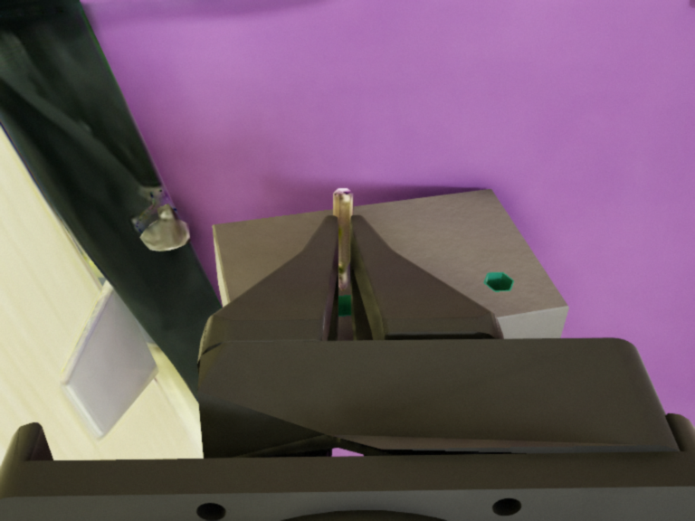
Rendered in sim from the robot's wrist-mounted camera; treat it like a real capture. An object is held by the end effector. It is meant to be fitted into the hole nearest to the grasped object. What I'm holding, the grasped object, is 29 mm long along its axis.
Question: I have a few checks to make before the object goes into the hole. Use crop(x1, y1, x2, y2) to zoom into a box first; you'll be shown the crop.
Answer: crop(260, 190, 440, 370)
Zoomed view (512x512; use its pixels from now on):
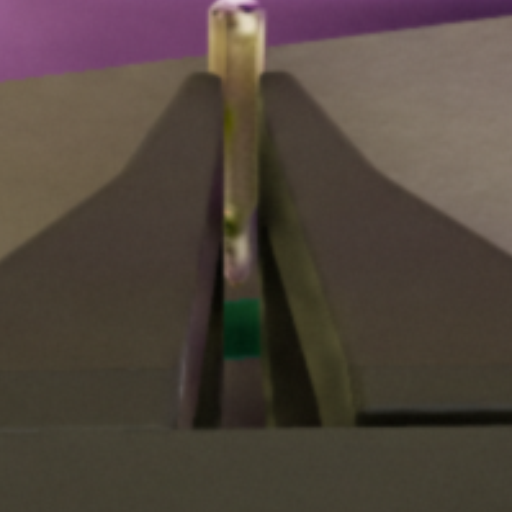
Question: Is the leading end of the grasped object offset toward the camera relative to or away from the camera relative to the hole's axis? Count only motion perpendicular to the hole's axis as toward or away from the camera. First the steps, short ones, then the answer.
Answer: Leading end at (236, 283), hole at (241, 328)
Gap along the axis ≈ 3.9 mm
Pushed straight in, it lands at (235, 313)
Its miss has a component of 15.0 px away from the camera
Scale that way ≈ 7.35 px/mm
Offset = 15.0 / 7.35 = 2.0 mm
Answer: Away
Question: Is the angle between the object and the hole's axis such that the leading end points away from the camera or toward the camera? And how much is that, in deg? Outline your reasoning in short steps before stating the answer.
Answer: Leading end at (236, 283)
20 mm back along its center line: (237, 98)
If it were straight, that would be at (242, 115)
The difference has a component of 18.3 px away from the camera
At about 7.04 px/mm, that's 18.3 / 7.04 = 2.6 mm
Its back end leans asin(2.6 / 20) = 7° that way, so its leading end points toward the camera
Answer: Toward, 7°
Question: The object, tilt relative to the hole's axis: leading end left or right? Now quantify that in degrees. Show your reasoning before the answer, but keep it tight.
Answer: Leading end at (236, 283)
20 mm back along its center line: (237, 98)
If it were straight, that would be at (242, 115)
The difference has a component of 5.5 px left
At about 11.37 px/mm, that's 5.5 / 11.37 = 0.5 mm
Its back end leans asin(0.5 / 20) = 1° that way, so its leading end points right
Answer: Right, 1°
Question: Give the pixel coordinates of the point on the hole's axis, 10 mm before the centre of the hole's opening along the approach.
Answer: (244, 249)
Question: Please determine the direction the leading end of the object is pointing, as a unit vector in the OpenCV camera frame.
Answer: [-0.01, 0.84, 0.55]
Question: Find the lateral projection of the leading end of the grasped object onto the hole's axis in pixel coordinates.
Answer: (242, 298)
